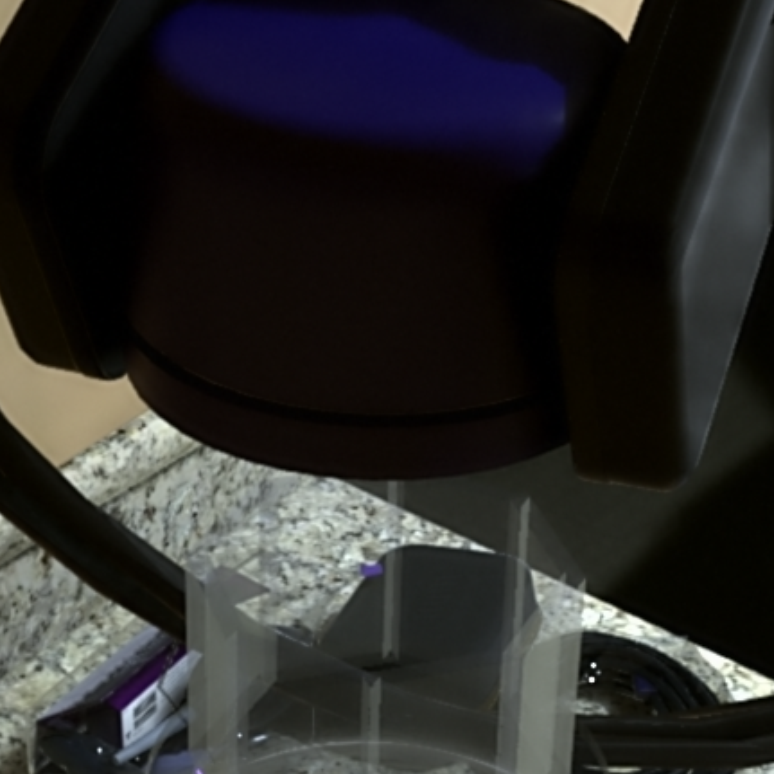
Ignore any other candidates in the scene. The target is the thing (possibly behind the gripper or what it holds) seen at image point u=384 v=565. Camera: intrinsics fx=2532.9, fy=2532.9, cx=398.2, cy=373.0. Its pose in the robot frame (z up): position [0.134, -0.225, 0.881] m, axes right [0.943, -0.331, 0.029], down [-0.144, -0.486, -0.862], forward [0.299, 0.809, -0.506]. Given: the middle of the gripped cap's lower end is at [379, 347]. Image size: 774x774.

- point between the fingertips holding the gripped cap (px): [314, 339]
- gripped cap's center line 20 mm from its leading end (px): [385, 35]
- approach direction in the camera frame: [-0.03, 0.86, 0.51]
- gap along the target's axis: 17 mm
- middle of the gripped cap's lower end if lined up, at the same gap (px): [391, 331]
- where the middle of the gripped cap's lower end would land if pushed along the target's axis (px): [372, 582]
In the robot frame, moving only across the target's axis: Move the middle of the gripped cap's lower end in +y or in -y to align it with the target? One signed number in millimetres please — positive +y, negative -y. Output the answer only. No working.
2
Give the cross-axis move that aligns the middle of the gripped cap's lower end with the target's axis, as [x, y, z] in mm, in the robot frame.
[1.4, 1.6, 0.0]
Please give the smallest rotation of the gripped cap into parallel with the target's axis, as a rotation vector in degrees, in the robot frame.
[1, 0, 0]
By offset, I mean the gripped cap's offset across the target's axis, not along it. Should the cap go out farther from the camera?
Yes
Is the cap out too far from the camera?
No
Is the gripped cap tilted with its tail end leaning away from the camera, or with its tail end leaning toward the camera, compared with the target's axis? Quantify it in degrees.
away, 1.1°
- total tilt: 1.2°
